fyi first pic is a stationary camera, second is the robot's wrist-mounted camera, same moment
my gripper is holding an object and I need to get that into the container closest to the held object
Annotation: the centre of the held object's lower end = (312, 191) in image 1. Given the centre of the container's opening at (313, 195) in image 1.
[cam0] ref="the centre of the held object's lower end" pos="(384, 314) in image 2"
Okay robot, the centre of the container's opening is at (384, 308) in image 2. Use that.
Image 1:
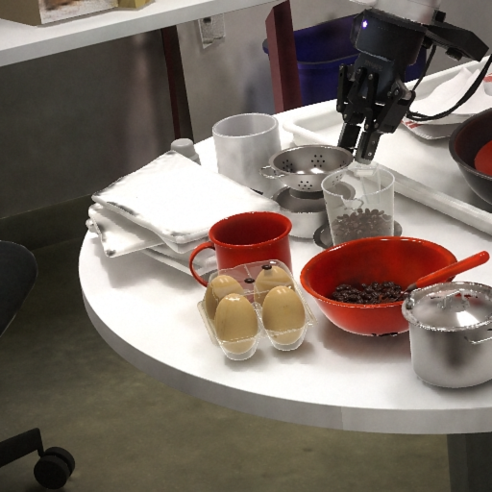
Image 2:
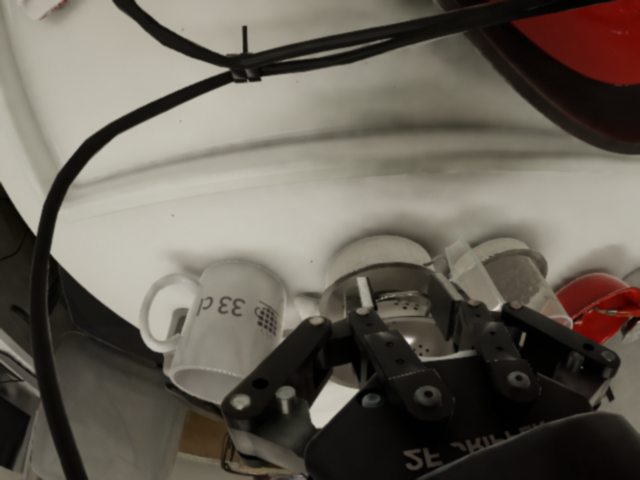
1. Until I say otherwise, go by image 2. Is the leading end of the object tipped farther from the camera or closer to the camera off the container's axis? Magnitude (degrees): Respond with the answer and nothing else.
3 deg farther
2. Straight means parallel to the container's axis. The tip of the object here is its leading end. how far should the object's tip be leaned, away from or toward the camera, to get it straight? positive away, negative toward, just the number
-3°
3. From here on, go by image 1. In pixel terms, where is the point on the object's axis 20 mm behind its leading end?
(311, 175)
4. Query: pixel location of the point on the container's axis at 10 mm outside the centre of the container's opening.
(312, 187)
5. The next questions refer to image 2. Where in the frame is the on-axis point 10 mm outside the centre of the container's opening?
(385, 318)
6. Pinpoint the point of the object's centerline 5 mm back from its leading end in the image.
(384, 319)
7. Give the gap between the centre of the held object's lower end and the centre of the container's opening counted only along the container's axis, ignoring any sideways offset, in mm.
6
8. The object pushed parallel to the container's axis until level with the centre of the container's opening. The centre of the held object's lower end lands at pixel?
(383, 308)
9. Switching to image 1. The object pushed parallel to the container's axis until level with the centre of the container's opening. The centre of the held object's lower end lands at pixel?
(313, 195)
